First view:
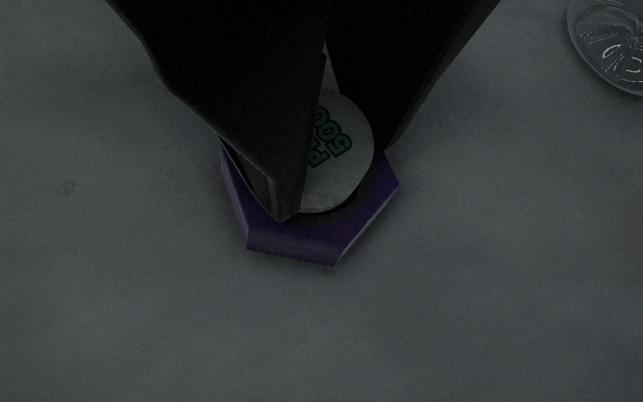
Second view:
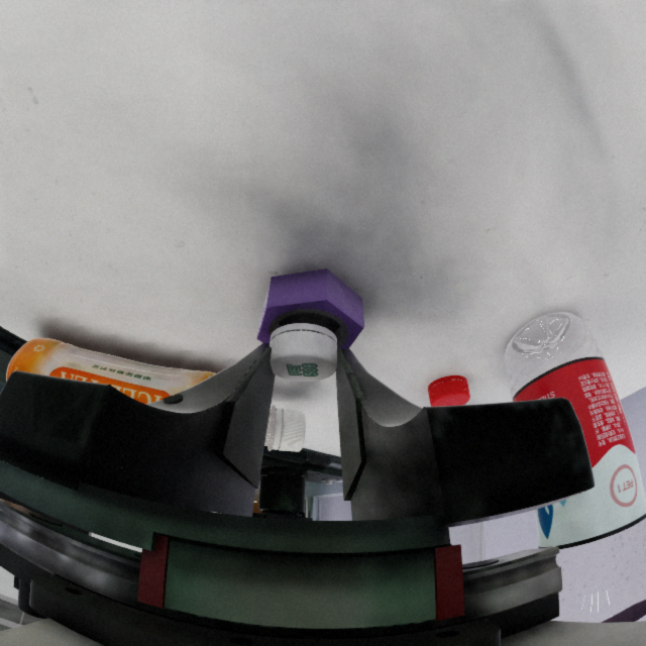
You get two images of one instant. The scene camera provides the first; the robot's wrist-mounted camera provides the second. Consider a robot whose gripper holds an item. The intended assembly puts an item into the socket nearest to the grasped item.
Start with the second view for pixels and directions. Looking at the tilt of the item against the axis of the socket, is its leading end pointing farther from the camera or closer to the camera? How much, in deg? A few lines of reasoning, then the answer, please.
If it were straight, the item would be seen about 56° from end-on
It's seen about 62° from end-on
Its tail end leans 62 - 56 = 6° farther from the camera, so its leading end points closer to the camera
Answer: 6 degrees closer

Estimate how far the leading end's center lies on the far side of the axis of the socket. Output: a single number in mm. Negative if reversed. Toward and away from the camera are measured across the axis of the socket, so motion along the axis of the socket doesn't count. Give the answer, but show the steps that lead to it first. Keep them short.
The second view: leading end at (303, 340), socket at (308, 334)
The first view: leading end at (306, 160), socket at (311, 163)
Let g be the gap along the axis, d the offset away from the second view's camera, and s the offset to the right in the second view
s ≈ -2.1 mm
In the second view it looks 2.8 mm out along the axis: 0.82 g + 0.58 d + 0.01 s = 2.8
In the first view it looks 0.5 mm out along the axis: 0.49 g - 0.56 d + 0.67 s = 0.5
Solving: g = 3.6 mm, d = -0.2 mm
Answer: -0.2
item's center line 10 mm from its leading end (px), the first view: (314, 144)
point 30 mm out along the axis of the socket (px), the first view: (330, 101)
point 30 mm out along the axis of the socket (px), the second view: (306, 393)
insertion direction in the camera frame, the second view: [0.01, -0.79, 0.61]
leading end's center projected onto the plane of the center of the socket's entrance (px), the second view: (304, 333)
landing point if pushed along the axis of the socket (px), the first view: (304, 166)

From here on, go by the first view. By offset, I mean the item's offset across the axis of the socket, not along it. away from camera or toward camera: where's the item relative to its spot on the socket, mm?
toward camera, 1.4 mm
